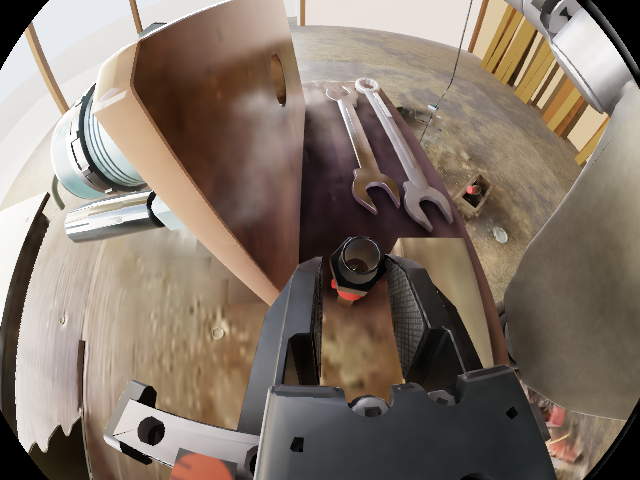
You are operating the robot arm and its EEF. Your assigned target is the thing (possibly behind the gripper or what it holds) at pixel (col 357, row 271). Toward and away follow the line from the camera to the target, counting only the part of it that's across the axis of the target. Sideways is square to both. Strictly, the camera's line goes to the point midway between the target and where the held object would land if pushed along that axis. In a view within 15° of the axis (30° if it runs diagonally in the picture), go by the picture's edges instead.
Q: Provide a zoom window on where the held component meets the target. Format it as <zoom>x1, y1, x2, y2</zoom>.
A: <zoom>290, 220, 390, 320</zoom>
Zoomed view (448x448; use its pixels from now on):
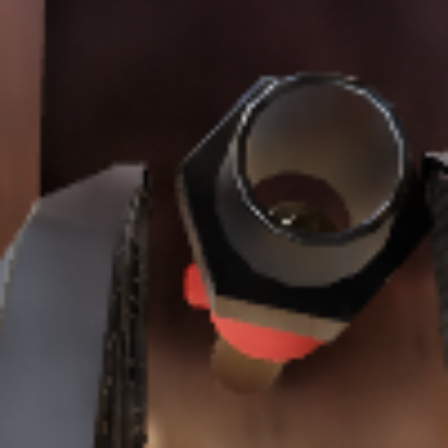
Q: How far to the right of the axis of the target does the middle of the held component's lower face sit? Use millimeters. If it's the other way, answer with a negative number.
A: -1.0
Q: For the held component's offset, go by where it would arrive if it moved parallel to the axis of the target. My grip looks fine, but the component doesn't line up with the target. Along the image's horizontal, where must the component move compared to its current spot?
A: To the right of it.
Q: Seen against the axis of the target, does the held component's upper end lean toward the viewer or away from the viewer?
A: Toward
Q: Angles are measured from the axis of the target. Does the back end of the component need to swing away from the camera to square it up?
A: Yes
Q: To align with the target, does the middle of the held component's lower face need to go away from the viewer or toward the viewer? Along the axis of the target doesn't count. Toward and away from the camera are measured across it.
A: Away
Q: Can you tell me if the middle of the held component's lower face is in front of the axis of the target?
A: Yes
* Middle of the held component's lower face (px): (292, 230)
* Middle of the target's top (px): (301, 231)
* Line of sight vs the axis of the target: 26 degrees
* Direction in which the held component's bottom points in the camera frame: [0.05, 0.32, 0.95]
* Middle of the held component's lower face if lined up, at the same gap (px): (317, 193)
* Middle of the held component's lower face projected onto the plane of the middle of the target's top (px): (278, 266)
